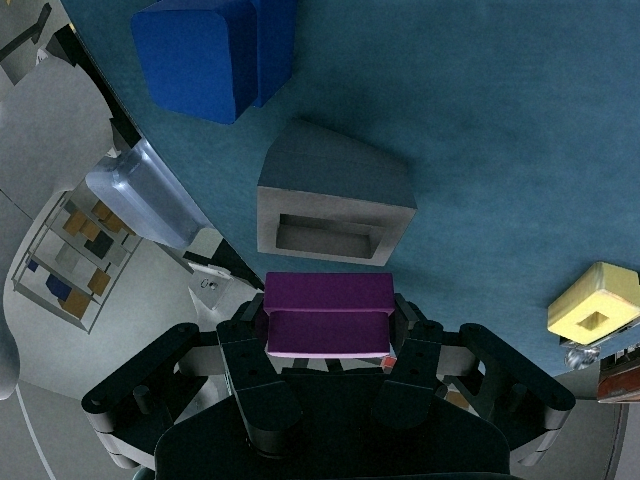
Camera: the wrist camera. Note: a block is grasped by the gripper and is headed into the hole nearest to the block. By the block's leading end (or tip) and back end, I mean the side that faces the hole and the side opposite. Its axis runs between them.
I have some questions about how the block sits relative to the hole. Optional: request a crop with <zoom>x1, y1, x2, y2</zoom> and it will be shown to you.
<zoom>250, 180, 460, 390</zoom>
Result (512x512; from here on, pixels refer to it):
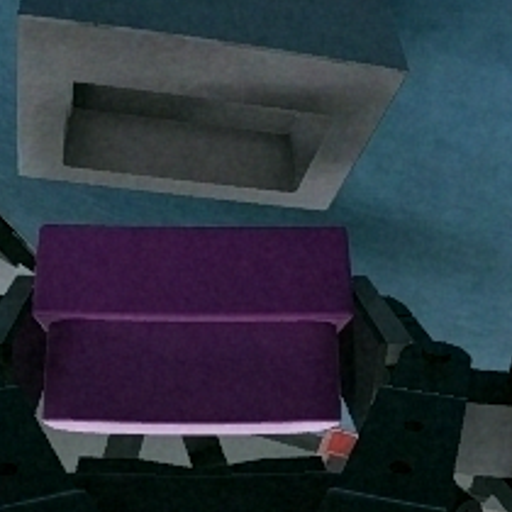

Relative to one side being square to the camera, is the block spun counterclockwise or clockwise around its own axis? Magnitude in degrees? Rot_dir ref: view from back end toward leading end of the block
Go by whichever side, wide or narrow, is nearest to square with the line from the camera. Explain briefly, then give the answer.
Across its leading end, its midline runs from (50, 249) to (332, 251)
Square to the camera, that would run from (51, 250) to (333, 250)
So it's rolled about 1° clockwise
Final answer: Clockwise, 1°

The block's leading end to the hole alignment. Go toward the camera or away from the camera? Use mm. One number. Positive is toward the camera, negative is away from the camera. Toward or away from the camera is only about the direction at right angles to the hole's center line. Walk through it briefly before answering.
Leading end at (192, 251), hole at (192, 142)
Gap along the axis ≈ 32.4 mm
Pushed straight in, it lands at (193, 138)
Its miss has a component of 4.2 px toward the camera
Scale that way ≈ 2.57 px/mm
Offset = 4.2 / 2.57 = 1.6 mm
Final answer: -1.6

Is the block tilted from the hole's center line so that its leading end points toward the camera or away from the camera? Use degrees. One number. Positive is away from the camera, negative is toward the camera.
-11

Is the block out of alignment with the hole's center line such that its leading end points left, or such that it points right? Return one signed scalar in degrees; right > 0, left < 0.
0

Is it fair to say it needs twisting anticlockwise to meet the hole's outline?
No

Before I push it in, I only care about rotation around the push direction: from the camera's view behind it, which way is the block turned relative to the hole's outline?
Counterclockwise

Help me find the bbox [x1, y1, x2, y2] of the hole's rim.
[62, 80, 335, 193]

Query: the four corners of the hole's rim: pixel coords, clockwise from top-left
(67, 80), (335, 116), (295, 193), (62, 166)

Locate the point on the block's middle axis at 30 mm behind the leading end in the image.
(192, 388)

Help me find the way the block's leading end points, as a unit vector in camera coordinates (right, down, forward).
[0.01, -0.88, 0.48]

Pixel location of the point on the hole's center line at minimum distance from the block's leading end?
(191, 255)
